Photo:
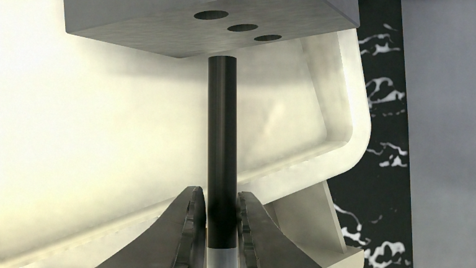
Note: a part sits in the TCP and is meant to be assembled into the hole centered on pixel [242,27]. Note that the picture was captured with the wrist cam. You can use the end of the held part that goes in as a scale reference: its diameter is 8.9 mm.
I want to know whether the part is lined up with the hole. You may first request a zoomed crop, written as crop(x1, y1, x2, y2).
crop(140, 0, 300, 160)
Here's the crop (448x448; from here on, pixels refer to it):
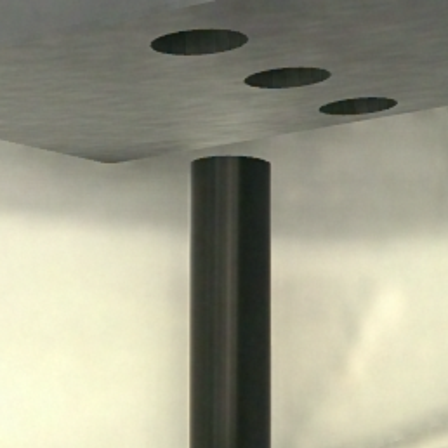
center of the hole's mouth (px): (287, 78)
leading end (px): (230, 164)
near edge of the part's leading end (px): (228, 155)
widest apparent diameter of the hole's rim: 87 px
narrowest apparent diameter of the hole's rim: 20 px
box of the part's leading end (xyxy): [189, 155, 270, 173]
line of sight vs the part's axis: 78°
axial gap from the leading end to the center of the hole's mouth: 9.5 mm
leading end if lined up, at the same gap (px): (293, 162)
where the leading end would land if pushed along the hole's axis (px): (223, 79)
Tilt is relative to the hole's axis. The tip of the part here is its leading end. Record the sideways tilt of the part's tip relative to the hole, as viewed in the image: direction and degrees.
Right, 4°
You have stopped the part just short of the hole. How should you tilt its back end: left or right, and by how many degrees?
Right, 4°
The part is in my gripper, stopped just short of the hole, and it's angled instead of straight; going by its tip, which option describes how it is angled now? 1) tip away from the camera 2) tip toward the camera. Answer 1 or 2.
1
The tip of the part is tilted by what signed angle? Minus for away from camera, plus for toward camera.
-2°
